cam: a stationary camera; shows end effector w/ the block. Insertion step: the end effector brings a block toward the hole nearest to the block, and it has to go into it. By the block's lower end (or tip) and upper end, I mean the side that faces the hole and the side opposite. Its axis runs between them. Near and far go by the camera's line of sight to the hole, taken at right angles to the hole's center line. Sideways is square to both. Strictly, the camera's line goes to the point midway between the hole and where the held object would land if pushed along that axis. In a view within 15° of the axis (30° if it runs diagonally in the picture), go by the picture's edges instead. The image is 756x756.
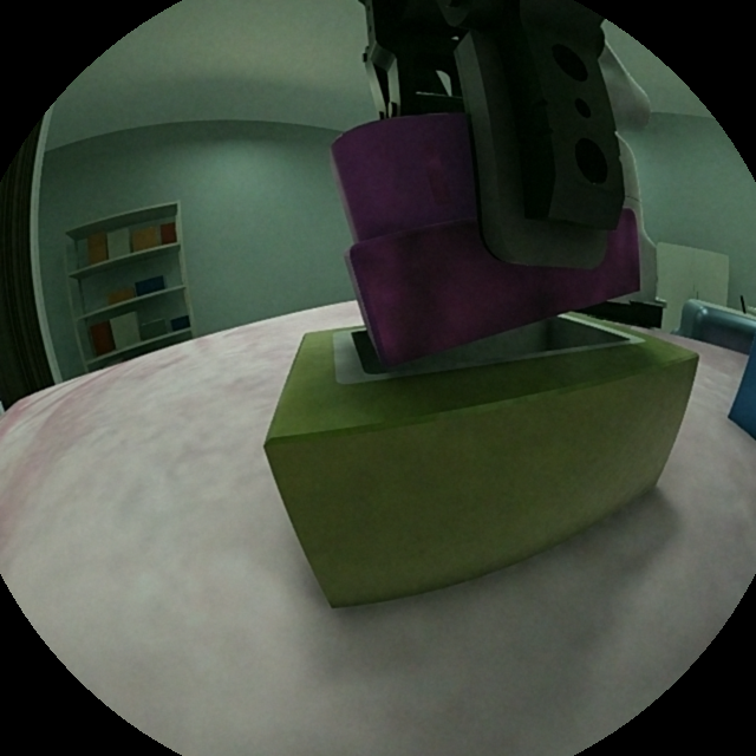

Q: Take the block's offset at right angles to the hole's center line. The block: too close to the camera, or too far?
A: Too close
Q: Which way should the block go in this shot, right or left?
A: It should go left.
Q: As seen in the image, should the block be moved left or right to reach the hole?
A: Left
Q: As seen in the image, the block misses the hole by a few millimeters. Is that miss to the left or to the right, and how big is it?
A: To the right, 3 mm
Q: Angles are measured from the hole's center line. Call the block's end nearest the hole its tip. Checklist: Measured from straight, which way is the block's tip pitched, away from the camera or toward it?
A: The tip is pitched 9° away from the camera.
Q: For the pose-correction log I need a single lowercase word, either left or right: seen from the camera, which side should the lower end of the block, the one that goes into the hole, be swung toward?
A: left
